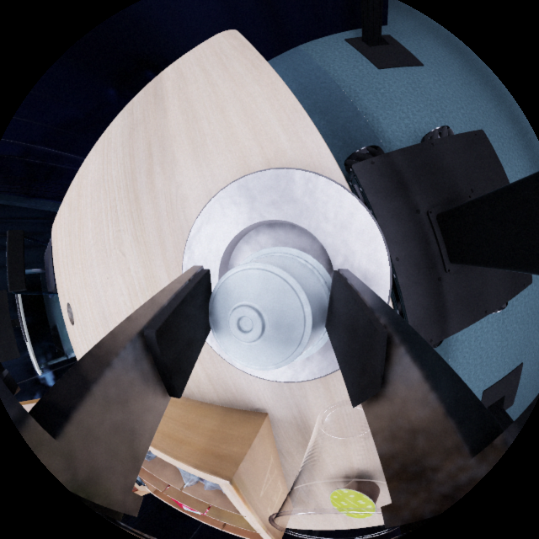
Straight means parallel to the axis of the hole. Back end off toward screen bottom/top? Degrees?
Toward screen top, 5°
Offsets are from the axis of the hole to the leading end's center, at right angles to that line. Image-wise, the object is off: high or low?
Low
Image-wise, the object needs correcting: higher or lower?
Higher
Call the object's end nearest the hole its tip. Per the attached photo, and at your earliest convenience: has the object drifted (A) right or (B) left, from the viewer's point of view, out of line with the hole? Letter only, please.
A
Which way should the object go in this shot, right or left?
It should go left.
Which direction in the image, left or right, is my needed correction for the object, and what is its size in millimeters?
Left, 5 mm
